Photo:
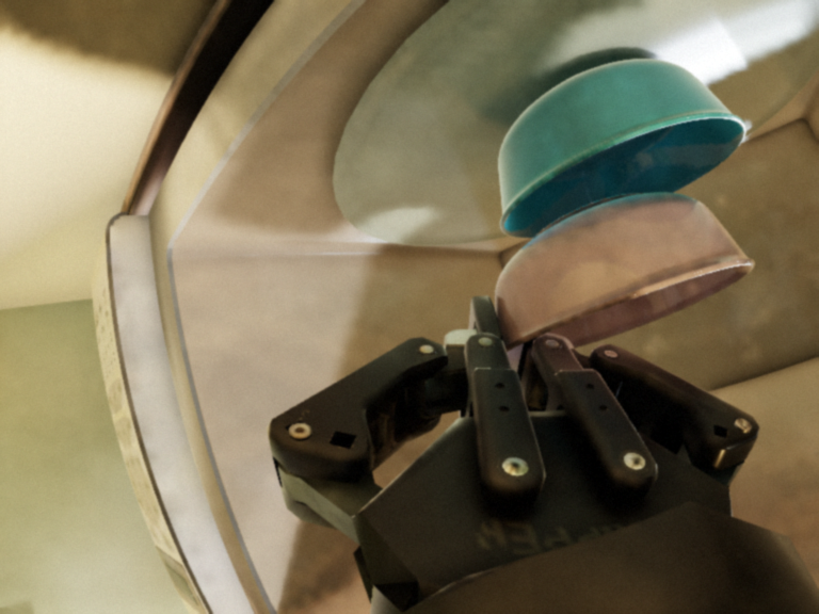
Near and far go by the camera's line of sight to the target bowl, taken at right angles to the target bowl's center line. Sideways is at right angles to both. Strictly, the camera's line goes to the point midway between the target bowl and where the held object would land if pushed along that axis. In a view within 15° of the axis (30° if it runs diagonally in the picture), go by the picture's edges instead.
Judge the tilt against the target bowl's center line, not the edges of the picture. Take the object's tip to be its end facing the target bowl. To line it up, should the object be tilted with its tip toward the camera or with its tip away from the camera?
Tilt it 9° with its tip toward the camera.
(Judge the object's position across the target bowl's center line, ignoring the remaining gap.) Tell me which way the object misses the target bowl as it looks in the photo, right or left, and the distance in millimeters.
Left, 21.3 millimeters
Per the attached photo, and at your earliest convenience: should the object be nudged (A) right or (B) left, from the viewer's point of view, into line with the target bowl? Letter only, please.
A
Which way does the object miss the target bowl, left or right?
left
